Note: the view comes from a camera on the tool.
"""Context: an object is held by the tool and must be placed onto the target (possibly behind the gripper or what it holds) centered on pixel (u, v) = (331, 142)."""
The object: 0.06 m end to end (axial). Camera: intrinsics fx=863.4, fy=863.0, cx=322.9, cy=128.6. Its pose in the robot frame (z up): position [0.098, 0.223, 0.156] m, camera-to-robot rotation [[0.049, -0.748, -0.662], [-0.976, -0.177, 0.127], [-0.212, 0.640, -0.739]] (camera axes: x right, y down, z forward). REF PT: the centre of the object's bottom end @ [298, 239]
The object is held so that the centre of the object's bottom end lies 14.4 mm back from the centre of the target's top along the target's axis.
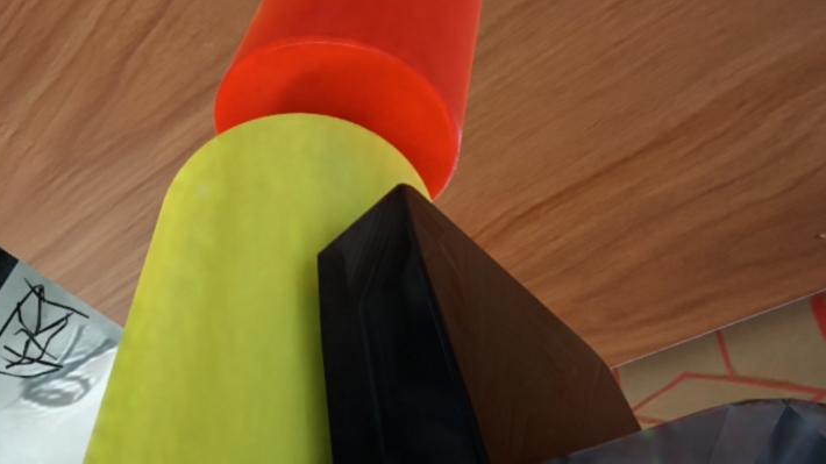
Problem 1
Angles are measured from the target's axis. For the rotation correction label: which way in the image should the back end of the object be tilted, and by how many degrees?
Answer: Left, 9.2°

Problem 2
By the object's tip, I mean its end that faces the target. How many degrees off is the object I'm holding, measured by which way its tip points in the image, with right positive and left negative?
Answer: -9.2°

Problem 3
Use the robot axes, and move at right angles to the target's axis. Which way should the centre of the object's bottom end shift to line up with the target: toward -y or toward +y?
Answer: -y

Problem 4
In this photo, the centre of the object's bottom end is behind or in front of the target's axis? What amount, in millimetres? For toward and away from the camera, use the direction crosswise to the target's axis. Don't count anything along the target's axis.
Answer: 1.7 mm behind

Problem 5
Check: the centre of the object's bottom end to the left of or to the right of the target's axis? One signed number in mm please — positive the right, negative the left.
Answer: -0.3

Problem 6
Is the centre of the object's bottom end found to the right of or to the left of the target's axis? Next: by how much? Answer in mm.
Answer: 0.3 mm left

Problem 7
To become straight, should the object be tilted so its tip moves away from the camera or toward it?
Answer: It should be tilted so its tip moves toward the camera.

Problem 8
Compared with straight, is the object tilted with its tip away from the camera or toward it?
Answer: It's tilted with its tip away from the camera.

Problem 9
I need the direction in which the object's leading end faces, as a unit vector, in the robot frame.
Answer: [-0.33, 0.22, -0.92]

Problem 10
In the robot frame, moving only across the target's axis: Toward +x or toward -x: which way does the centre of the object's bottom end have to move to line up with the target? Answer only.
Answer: +x
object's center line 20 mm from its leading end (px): [300, 353]
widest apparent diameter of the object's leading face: 276 px
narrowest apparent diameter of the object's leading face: 241 px
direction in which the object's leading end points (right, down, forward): [-0.04, -0.38, 0.93]
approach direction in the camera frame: [0.21, -0.64, 0.74]
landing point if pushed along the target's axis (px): [326, 151]
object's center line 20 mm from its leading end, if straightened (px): [246, 400]
